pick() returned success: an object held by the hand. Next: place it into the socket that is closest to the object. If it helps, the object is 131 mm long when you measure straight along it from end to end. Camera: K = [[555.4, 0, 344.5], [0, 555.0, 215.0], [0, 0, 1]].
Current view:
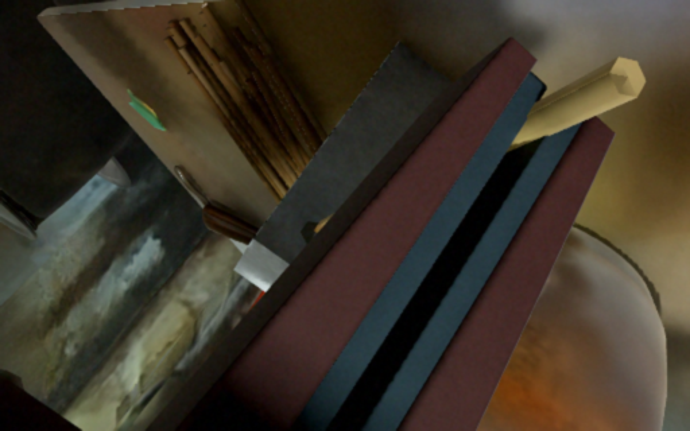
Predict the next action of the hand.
Swing the object's tail end 8° up in the image, pivoting on its leading end. Then guide it straight in.
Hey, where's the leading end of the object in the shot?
x=316, y=230
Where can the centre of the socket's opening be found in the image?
x=314, y=234
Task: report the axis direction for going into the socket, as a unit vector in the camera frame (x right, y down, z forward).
[-0.29, 0.27, 0.92]
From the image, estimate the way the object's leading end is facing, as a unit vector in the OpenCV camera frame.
[-0.27, 0.13, 0.95]
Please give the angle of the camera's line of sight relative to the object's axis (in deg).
14
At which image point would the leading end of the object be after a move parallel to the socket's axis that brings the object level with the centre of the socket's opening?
x=312, y=234
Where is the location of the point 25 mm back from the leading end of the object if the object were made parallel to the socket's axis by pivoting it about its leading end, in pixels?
x=338, y=208
